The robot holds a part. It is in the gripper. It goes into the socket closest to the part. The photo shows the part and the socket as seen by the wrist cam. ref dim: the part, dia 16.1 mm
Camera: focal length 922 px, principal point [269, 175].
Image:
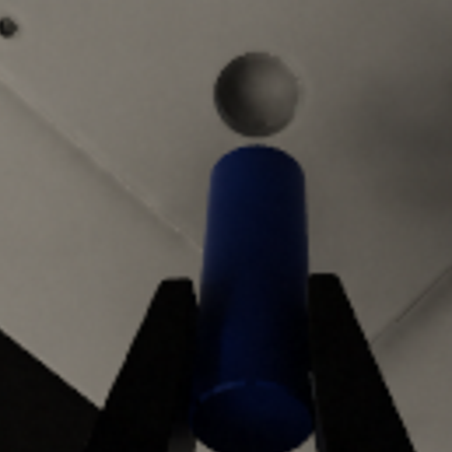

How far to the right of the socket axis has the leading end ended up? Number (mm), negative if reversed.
1
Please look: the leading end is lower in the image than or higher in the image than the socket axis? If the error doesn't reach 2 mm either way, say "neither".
lower
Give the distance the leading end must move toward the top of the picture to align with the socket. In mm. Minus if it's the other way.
8
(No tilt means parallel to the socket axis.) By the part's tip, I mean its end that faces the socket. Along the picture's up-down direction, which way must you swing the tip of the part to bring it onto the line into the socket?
Downward
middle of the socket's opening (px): [257, 95]
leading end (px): [257, 181]
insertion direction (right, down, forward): [0.01, -0.29, 0.96]
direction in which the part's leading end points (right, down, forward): [0.00, -0.62, 0.79]
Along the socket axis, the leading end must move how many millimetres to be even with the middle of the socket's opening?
Can't tell exactly when looking along the axis: probably 19 to 38 mm. A look from the side would help.
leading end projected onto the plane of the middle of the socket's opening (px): [261, 133]
